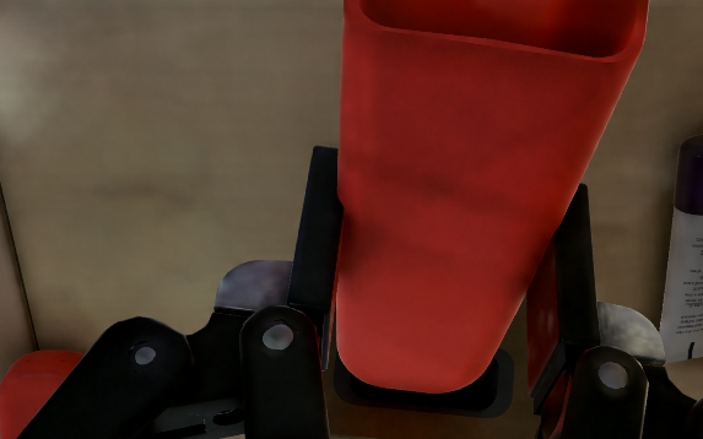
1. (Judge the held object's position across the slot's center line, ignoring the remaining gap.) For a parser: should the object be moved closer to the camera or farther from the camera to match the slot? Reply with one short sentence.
It should be moved farther from the camera.
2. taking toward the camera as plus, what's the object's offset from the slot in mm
+2.2 mm
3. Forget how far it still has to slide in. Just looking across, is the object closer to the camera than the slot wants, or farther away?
closer
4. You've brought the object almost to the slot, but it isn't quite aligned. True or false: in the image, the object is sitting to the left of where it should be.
True
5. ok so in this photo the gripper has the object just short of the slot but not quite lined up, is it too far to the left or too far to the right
too far to the left
